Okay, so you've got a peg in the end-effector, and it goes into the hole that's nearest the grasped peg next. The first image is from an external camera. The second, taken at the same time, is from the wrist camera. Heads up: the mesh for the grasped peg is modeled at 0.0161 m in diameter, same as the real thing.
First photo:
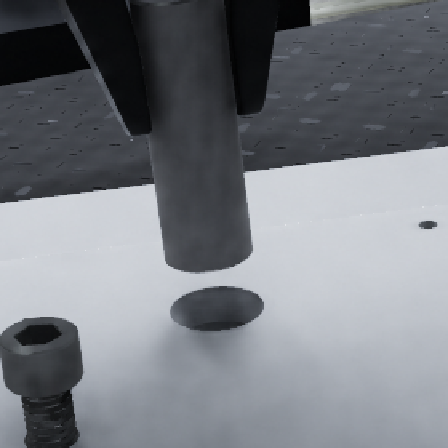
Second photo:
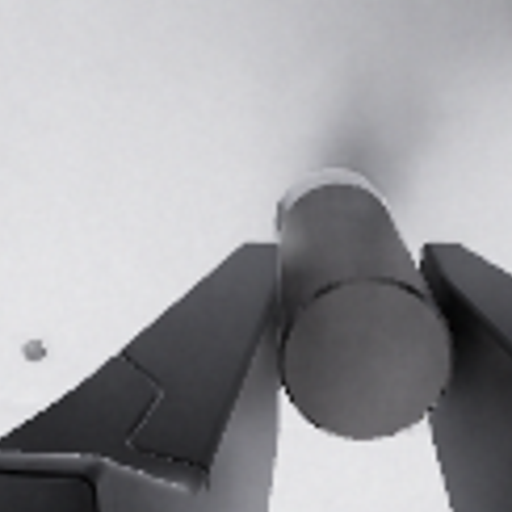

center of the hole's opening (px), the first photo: (216, 307)
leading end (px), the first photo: (209, 256)
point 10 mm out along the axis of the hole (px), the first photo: (212, 258)
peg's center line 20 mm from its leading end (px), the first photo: (195, 152)
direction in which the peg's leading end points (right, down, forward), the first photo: [0.14, 0.92, 0.36]
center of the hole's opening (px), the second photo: (332, 225)
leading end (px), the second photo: (337, 239)
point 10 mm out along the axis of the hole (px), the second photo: (334, 235)
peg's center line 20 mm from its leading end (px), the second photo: (346, 277)
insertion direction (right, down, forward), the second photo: [-0.02, -0.11, 0.99]
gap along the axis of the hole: 10.4 mm
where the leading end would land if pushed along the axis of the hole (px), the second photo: (335, 228)
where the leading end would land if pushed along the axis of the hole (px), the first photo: (213, 307)
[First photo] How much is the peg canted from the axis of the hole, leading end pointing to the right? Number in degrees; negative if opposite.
2.0
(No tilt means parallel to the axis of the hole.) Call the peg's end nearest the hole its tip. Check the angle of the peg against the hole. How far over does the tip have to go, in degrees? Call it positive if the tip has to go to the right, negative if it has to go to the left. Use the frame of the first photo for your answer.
-2.0°
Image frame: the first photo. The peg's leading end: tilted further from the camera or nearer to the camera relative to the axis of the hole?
nearer
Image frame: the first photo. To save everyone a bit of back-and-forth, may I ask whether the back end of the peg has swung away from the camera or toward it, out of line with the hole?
Away
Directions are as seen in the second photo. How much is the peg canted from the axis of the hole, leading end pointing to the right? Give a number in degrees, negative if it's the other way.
-1.3
